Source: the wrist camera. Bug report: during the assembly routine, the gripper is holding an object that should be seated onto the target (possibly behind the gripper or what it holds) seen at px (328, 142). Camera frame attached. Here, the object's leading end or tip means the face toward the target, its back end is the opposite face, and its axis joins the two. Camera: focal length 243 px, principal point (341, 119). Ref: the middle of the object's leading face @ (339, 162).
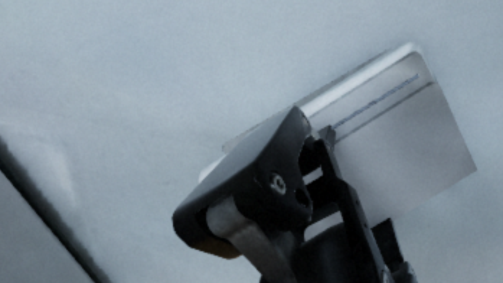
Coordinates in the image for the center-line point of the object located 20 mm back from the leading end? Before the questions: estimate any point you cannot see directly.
(342, 174)
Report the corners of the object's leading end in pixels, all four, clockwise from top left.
(194, 173), (411, 36), (467, 152), (279, 266)
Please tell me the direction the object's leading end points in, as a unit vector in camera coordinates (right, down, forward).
[-0.12, -0.25, 0.96]
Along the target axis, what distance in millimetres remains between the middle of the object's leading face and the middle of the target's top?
Can't tell exactly from this far: about 29 to 52 mm. A closer look would settle it.
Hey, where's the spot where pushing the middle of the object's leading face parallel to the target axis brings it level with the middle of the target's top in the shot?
(339, 141)
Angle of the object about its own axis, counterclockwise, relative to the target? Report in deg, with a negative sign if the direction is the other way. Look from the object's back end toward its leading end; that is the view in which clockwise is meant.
1
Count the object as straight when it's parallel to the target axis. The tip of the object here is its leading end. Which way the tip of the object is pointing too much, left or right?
It points too much to the left.
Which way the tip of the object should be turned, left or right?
It should be turned to the right.
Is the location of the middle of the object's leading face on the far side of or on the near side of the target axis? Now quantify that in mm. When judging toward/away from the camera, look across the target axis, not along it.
Near side, 2 mm
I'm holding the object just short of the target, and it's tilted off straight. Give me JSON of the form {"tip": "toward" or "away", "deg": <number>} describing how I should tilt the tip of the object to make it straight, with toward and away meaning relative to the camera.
{"tip": "toward", "deg": 6}
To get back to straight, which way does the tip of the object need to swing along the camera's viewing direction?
Toward the camera
